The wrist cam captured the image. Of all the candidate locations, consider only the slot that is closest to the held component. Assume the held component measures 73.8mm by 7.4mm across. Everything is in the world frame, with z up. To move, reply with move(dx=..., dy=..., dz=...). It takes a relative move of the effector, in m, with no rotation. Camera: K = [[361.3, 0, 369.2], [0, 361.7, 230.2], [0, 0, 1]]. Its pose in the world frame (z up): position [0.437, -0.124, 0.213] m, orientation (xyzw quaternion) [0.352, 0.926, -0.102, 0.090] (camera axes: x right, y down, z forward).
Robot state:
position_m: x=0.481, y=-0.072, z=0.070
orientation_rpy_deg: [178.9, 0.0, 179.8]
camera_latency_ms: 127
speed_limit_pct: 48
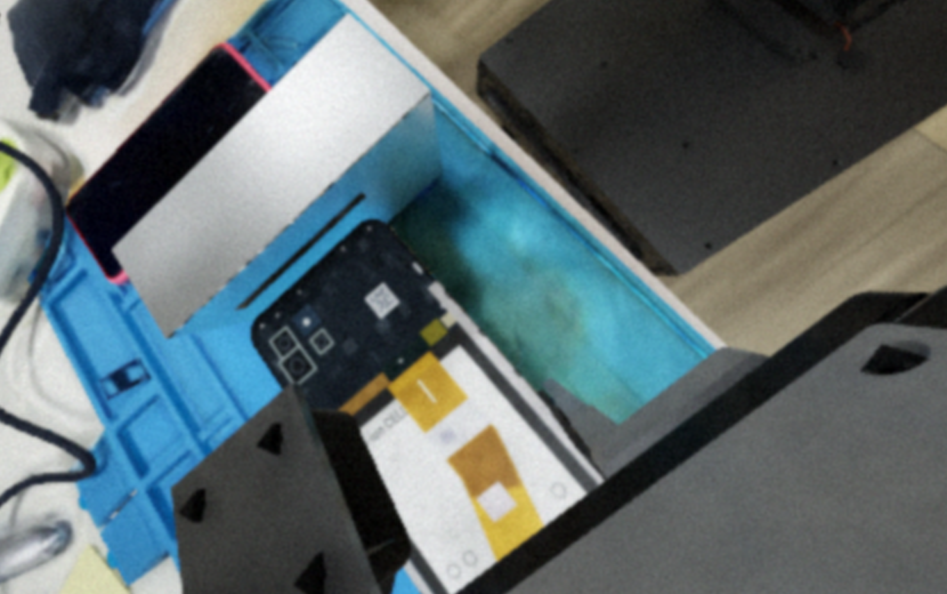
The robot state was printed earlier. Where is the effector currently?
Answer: x=0.481, y=-0.072, z=0.070
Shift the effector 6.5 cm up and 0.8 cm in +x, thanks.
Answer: move(dx=0.008, dy=0.000, dz=0.065)
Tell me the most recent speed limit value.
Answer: 48%
